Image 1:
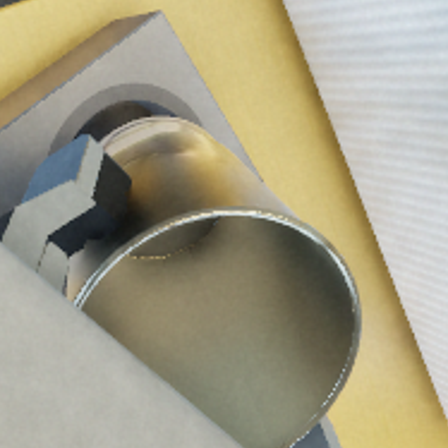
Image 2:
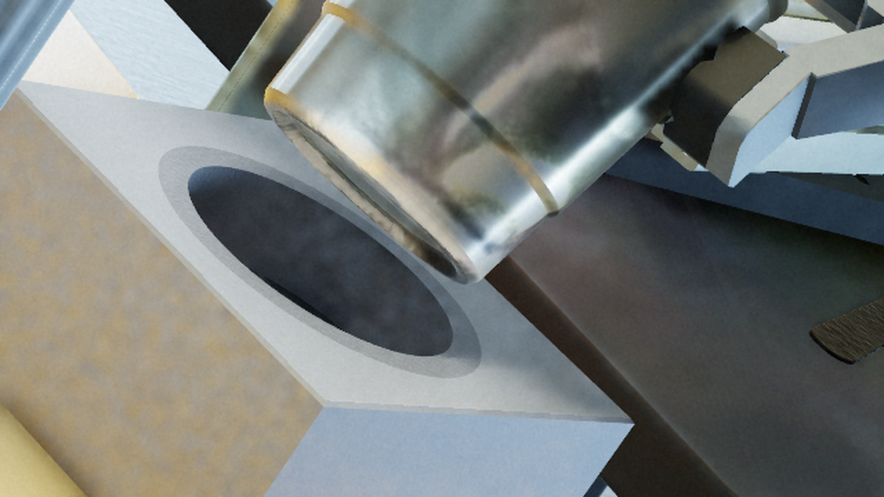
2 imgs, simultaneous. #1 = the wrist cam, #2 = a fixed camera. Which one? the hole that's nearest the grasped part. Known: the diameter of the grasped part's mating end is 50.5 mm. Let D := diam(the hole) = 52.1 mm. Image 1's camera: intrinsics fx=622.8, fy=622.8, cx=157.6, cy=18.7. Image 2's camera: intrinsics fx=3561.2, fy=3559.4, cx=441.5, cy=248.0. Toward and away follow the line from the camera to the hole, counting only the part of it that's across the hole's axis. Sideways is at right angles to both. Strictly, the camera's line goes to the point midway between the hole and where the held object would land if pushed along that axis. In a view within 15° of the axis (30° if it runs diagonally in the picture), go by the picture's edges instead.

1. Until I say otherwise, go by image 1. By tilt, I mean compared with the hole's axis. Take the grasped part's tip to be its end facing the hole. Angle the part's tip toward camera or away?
toward

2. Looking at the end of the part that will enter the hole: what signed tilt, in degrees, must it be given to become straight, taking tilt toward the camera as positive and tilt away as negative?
11°

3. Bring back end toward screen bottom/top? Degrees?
Toward screen top, 23°

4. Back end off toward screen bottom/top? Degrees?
Toward screen bottom, 23°

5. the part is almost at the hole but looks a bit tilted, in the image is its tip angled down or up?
its tip is angled up.
